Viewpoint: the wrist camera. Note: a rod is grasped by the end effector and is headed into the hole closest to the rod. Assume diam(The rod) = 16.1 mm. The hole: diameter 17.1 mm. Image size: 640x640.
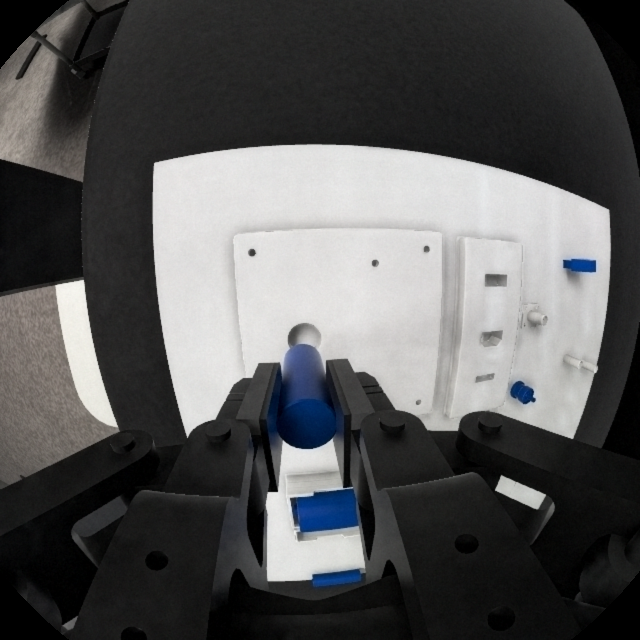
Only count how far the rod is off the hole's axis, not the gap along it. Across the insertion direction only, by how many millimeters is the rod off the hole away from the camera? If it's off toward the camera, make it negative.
+1.5 mm
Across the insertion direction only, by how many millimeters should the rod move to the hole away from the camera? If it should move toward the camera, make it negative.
-1.5 mm
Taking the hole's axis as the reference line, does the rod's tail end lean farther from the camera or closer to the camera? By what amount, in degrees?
1 degree closer
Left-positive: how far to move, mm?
-2.4 mm
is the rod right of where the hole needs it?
no
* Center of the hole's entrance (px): [304, 339]
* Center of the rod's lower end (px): [302, 361]
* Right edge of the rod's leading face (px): [321, 359]
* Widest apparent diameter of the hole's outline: 34 px
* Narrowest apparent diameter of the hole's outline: 32 px
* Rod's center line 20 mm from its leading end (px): [304, 381]
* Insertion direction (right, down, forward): [-0.10, -0.22, 0.97]
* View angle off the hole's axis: 17 degrees
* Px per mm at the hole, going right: 2.0
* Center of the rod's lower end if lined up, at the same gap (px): [307, 357]
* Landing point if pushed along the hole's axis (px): [300, 343]
